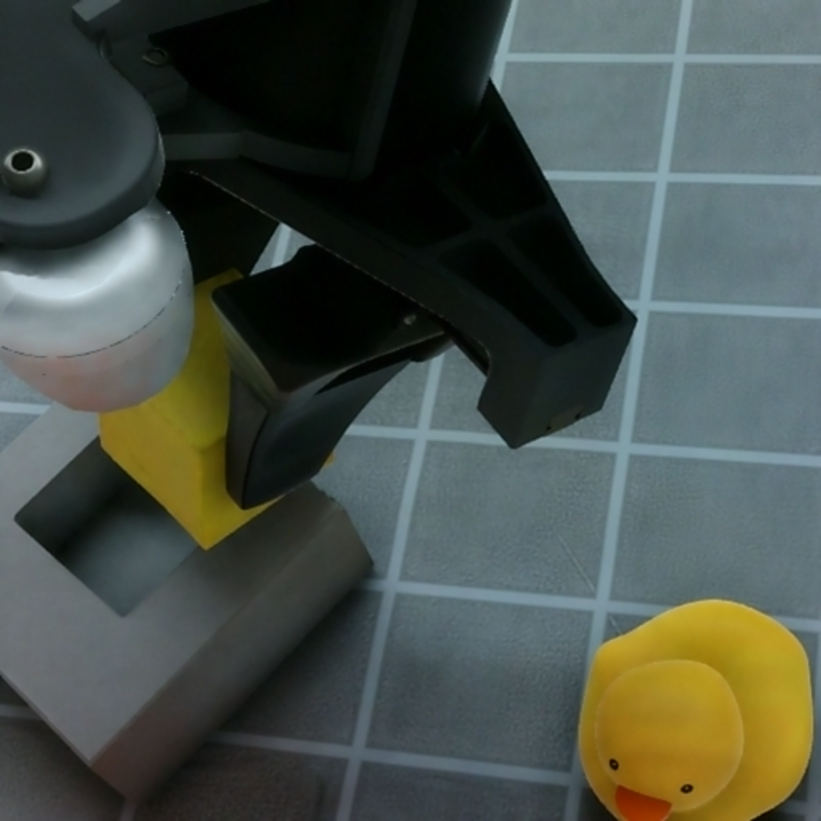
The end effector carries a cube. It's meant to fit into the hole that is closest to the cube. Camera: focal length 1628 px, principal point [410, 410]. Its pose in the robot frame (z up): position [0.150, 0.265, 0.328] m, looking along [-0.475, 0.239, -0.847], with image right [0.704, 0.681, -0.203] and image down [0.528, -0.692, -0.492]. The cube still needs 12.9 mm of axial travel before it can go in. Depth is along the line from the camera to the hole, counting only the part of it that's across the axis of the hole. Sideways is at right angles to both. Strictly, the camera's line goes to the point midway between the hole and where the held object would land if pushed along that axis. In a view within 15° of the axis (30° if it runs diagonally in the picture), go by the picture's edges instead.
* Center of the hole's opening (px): [131, 503]
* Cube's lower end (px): [218, 454]
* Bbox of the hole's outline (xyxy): [10, 393, 255, 622]
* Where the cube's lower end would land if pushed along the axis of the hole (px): [236, 482]
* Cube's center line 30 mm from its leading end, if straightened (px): [171, 381]
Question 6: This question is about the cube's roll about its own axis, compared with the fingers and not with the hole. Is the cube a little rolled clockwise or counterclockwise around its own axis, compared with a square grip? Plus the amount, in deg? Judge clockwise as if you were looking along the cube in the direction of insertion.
Counterclockwise, 7°
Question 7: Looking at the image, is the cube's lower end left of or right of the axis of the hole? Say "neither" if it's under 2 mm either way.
Right
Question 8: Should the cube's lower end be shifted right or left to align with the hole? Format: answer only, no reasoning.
Left
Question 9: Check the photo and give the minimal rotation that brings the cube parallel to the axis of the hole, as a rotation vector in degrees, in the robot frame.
[15, -8, 0]
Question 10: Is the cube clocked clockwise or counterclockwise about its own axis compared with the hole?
Clockwise
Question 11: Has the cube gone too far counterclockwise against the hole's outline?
No
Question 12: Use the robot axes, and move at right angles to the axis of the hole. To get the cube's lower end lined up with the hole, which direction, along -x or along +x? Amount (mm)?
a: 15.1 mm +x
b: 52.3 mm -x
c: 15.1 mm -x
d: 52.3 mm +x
c
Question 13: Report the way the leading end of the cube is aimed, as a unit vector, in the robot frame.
[-0.14, -0.26, -0.96]
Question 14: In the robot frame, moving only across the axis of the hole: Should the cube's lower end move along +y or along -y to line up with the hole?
-y
